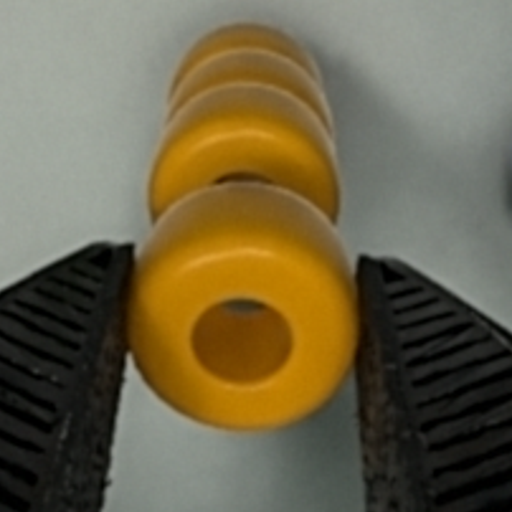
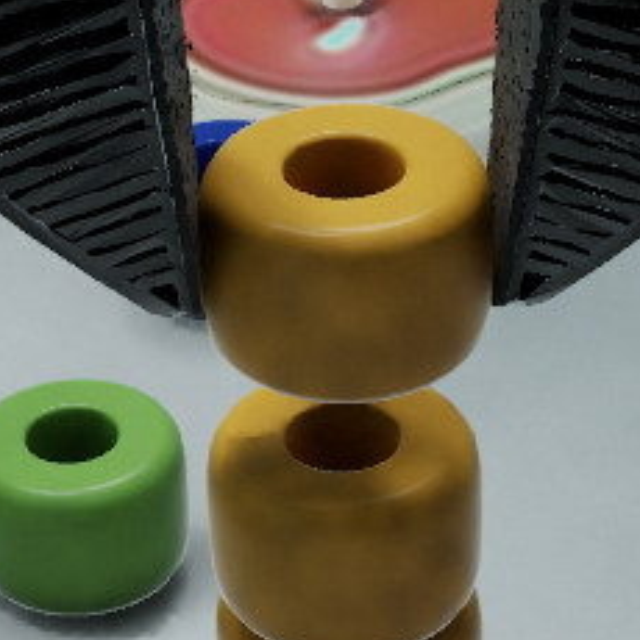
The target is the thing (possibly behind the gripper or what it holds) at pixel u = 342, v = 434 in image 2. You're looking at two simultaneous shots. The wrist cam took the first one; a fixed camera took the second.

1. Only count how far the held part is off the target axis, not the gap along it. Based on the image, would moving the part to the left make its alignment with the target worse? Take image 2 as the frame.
No

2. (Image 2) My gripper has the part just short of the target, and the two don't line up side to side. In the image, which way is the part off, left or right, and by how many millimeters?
Right, 0.7 mm

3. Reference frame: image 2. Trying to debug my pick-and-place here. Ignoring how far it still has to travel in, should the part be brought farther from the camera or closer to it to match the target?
Farther

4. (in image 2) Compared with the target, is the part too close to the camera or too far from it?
Too close
